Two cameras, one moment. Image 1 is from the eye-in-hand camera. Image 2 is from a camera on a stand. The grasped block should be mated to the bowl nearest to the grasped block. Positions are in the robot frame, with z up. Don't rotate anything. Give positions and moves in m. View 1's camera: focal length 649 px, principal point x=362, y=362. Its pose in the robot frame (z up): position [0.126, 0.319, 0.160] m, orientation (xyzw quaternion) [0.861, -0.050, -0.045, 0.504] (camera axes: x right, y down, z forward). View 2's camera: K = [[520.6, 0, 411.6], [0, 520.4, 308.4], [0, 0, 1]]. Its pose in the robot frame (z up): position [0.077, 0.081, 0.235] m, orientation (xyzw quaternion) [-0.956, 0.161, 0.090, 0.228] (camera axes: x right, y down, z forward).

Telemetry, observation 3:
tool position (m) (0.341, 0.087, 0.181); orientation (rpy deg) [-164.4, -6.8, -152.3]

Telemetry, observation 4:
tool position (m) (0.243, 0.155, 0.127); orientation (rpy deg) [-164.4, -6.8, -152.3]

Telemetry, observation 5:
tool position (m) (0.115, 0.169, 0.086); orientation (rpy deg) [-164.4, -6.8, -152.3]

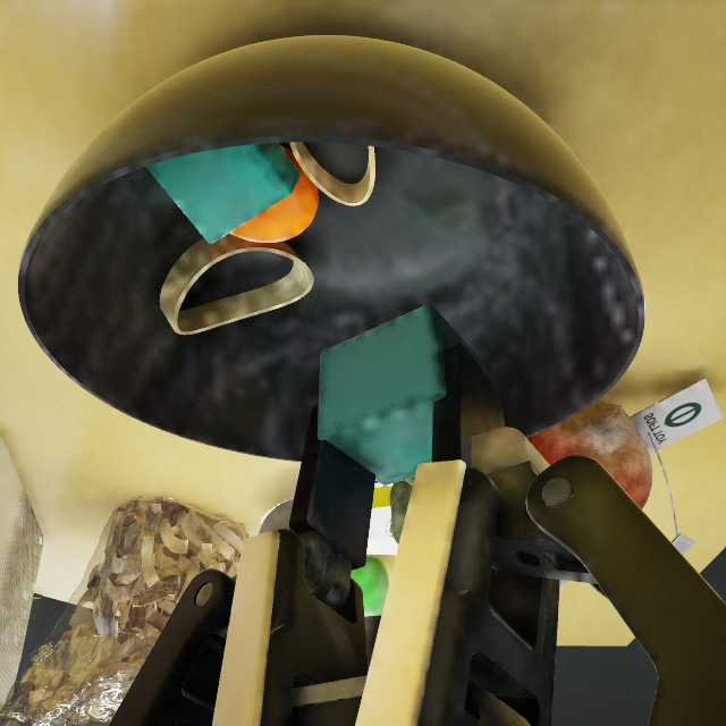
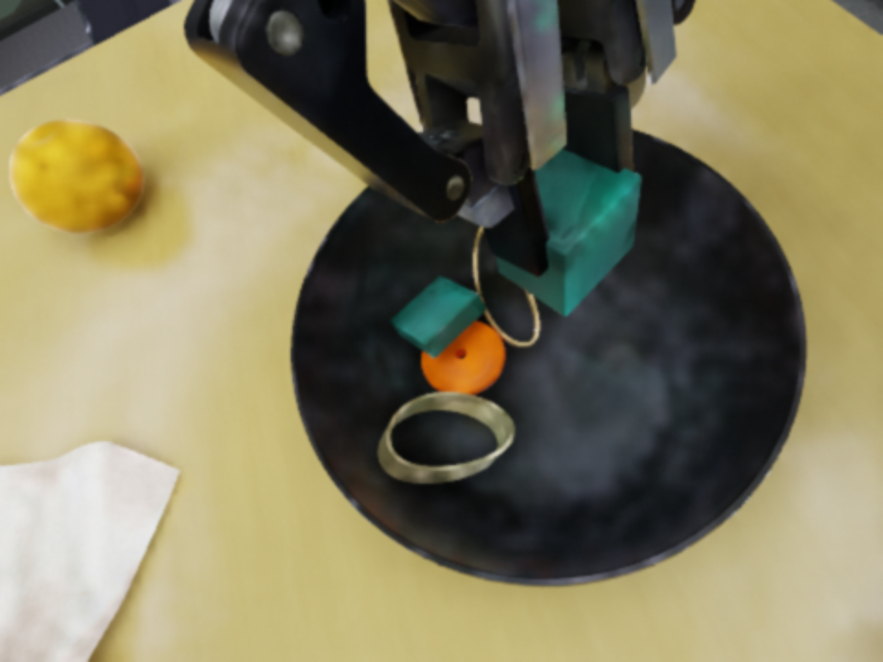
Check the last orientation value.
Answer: [-164.4, -6.8, -152.3]

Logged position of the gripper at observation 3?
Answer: (0.341, 0.087, 0.181)

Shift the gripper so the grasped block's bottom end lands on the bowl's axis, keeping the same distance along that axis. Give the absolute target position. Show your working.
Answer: Now at (0.115, 0.169, 0.086)
Move by (-0.021, -0.009, 0.000)
x: 0.115 - 0.021 = 0.094
y: 0.169 - 0.009 = 0.160
z: 0.086 + 0.000 = 0.086
Answer: (0.094, 0.160, 0.086)
